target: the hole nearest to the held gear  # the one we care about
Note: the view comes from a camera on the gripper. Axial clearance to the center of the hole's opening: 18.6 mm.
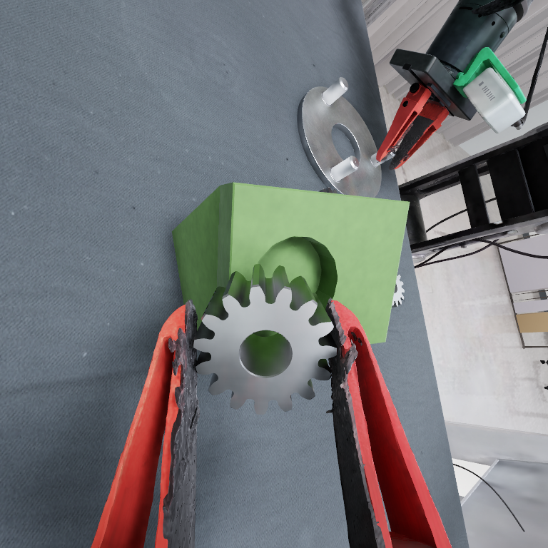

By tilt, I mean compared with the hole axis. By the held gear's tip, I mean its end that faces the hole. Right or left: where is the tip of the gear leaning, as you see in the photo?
right
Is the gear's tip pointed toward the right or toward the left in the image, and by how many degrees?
Toward the right, 20°
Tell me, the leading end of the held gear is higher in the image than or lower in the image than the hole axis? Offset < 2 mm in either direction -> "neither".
lower
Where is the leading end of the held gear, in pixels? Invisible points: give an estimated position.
[265, 318]
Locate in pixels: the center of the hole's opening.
[296, 284]
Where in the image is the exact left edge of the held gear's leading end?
[208, 318]
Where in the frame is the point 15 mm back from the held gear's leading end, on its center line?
[265, 337]
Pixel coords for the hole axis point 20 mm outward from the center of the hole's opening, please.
[319, 297]
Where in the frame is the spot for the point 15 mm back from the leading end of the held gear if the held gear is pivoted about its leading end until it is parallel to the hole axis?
[280, 335]
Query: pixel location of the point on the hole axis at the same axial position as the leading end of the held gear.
[317, 296]
